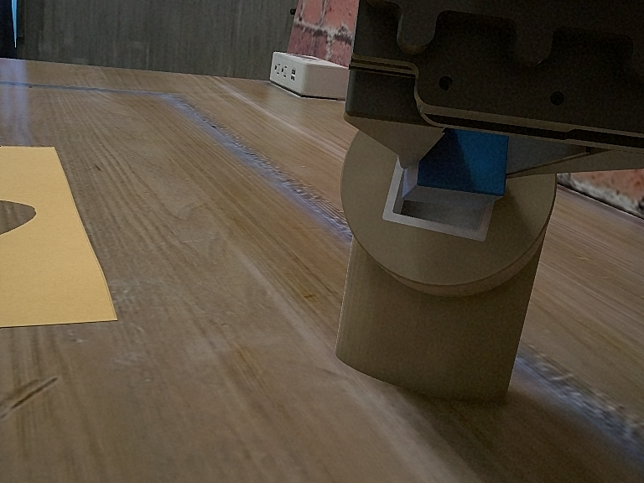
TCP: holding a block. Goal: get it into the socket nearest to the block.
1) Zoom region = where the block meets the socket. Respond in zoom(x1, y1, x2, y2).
zoom(310, 50, 530, 270)
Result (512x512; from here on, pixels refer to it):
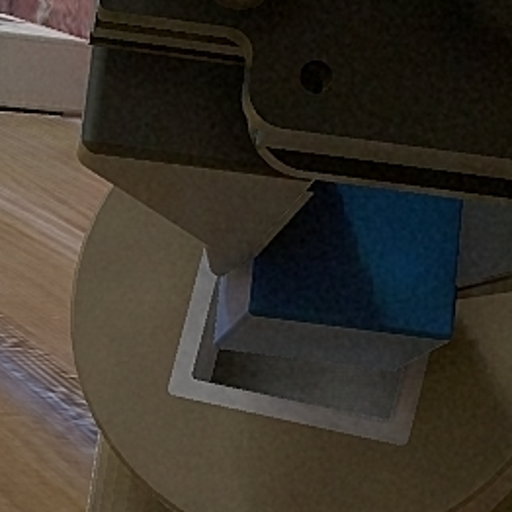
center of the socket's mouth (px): (313, 302)
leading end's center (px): (313, 269)
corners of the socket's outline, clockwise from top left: (239, 188), (438, 225), (391, 422), (190, 378)
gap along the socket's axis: 5 mm
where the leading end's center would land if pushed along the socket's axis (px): (315, 278)

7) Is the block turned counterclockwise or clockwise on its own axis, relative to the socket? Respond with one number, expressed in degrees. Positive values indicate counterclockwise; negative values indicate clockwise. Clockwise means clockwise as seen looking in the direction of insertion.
+8

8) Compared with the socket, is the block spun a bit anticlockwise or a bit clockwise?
anticlockwise

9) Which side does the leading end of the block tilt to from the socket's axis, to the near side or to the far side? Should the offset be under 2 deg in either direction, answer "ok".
far side

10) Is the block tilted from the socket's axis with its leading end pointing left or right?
left

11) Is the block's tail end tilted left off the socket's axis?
no

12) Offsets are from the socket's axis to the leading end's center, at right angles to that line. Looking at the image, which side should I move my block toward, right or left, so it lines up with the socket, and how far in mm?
Left, 1 mm

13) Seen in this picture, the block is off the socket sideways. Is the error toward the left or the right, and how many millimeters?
Toward the right, 1 mm

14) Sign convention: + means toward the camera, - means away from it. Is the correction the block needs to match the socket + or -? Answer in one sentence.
The correction is +.
